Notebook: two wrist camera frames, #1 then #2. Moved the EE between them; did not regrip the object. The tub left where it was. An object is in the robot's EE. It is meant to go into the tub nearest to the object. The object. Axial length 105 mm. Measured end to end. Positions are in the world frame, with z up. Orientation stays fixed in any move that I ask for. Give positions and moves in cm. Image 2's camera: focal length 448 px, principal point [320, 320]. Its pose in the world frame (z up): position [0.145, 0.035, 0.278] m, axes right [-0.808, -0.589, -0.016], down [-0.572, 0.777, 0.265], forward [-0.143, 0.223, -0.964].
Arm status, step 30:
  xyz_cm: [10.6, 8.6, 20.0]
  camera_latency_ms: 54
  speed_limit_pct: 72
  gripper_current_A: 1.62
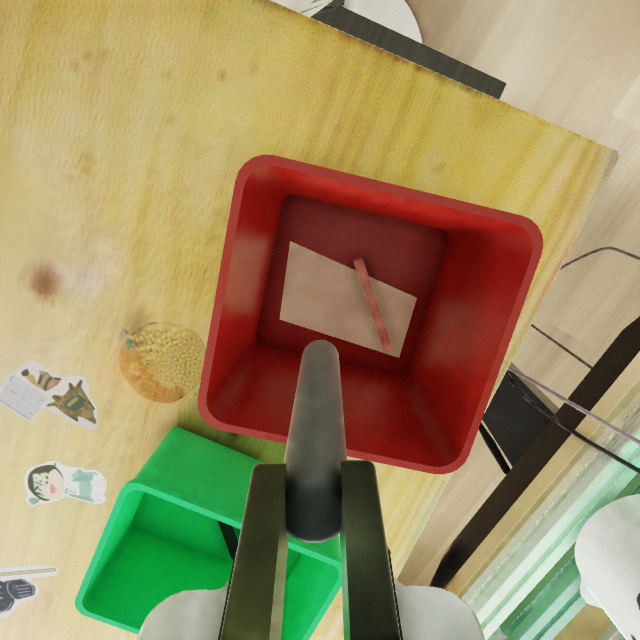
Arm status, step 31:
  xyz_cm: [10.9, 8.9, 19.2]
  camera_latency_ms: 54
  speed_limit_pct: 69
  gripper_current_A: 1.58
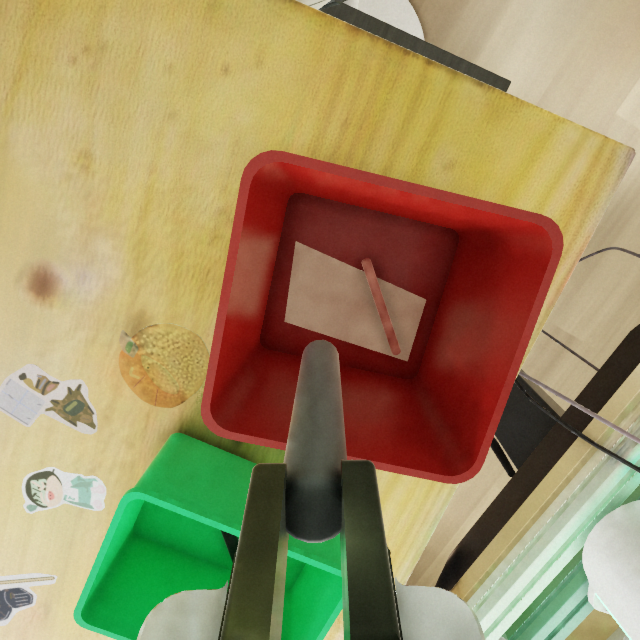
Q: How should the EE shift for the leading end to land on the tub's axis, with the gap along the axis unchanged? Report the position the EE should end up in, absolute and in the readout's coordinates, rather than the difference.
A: [9.6, 6.8, 19.2]
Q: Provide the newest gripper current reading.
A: 1.58 A
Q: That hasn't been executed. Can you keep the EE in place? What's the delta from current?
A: [0.0, 0.0, 0.0]
